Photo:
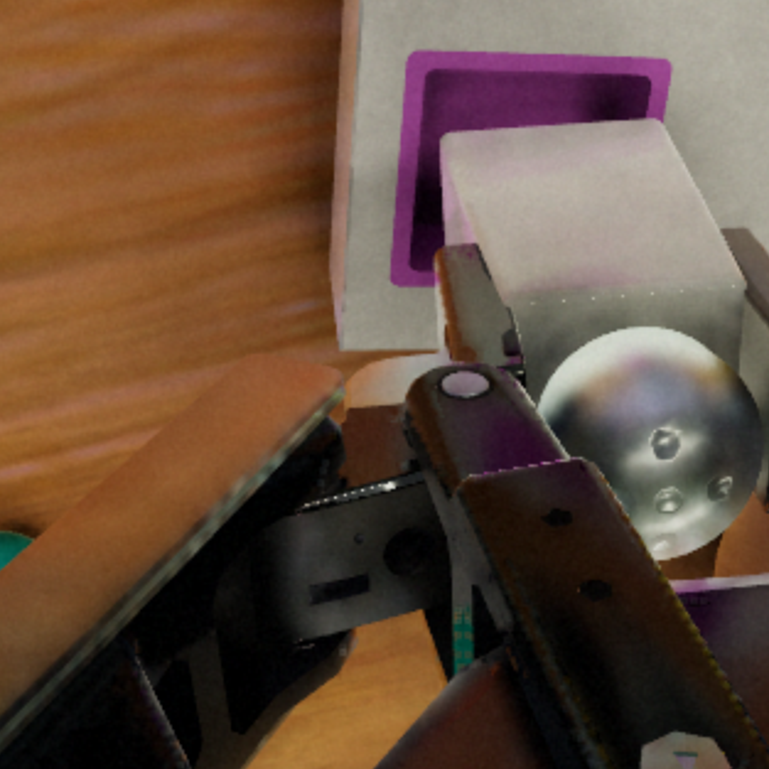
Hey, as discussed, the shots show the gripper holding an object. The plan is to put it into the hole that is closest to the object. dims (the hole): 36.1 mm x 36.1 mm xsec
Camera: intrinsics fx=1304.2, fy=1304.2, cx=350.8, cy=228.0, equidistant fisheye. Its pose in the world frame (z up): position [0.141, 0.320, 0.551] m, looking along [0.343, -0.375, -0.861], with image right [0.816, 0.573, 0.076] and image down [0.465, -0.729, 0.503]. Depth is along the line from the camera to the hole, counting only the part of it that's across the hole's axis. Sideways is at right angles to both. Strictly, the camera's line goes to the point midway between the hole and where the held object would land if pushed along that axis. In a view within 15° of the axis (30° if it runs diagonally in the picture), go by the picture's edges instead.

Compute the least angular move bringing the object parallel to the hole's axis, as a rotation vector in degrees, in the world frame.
[6, 8, 0]
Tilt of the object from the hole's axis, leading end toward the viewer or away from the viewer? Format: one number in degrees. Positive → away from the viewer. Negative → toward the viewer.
+10
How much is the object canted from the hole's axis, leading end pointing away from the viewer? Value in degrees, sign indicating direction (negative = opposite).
+10
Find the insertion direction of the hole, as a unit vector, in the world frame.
[0.00, 0.00, -1.00]
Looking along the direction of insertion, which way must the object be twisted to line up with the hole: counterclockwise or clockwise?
clockwise
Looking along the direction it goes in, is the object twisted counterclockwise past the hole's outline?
Yes.
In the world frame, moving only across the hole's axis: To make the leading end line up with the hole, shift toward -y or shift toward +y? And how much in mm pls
3 mm +y
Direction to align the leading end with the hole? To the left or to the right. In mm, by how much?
1 mm left
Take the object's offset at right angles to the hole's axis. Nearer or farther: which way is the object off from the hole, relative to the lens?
Farther
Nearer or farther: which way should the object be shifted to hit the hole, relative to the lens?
Nearer
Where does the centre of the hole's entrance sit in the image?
(528, 175)
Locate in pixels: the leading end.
(554, 229)
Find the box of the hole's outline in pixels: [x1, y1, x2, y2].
[408, 68, 653, 271]
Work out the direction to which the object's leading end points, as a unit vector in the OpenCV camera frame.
[-0.01, -0.36, 0.93]
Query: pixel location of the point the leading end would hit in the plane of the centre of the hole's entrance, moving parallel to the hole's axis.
(544, 206)
